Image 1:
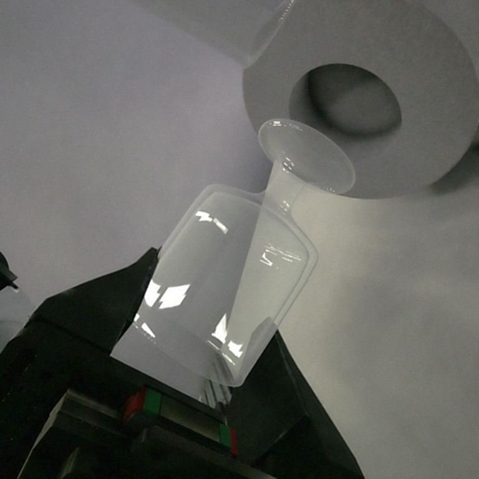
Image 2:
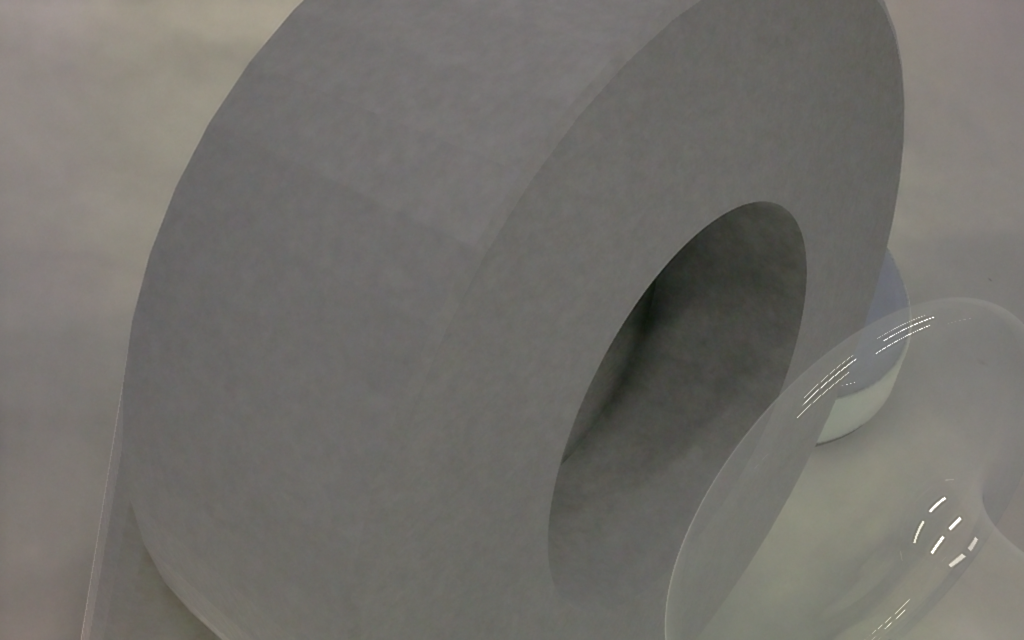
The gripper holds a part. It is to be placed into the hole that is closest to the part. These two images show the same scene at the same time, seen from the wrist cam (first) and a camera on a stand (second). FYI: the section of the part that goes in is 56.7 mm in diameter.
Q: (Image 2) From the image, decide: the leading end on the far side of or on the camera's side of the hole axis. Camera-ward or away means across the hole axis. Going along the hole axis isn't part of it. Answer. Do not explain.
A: Camera's side

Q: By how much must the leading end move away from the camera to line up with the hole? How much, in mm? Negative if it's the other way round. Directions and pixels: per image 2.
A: 9

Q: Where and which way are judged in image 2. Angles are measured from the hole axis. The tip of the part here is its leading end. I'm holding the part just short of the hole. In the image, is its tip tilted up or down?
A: Up

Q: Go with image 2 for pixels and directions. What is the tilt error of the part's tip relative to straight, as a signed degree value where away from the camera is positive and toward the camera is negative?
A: +14°

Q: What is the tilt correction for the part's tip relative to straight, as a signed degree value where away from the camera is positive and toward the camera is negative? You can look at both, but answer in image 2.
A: -14°
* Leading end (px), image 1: (307, 155)
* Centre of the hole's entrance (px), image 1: (340, 119)
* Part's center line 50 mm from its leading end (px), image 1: (255, 233)
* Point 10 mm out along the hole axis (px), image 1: (333, 131)
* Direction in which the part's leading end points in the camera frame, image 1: [0.55, -0.82, 0.12]
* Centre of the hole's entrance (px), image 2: (691, 413)
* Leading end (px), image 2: (848, 507)
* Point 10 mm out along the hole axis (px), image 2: (754, 446)
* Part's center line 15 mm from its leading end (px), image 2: (953, 589)
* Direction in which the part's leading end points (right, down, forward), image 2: [-0.53, -0.46, 0.72]
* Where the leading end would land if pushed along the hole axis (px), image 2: (662, 411)
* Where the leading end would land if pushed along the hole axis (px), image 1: (326, 124)

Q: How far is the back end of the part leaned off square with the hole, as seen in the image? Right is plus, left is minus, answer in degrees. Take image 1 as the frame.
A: -2°

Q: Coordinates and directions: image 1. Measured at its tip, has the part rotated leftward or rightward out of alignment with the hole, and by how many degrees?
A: Rightward, 2°
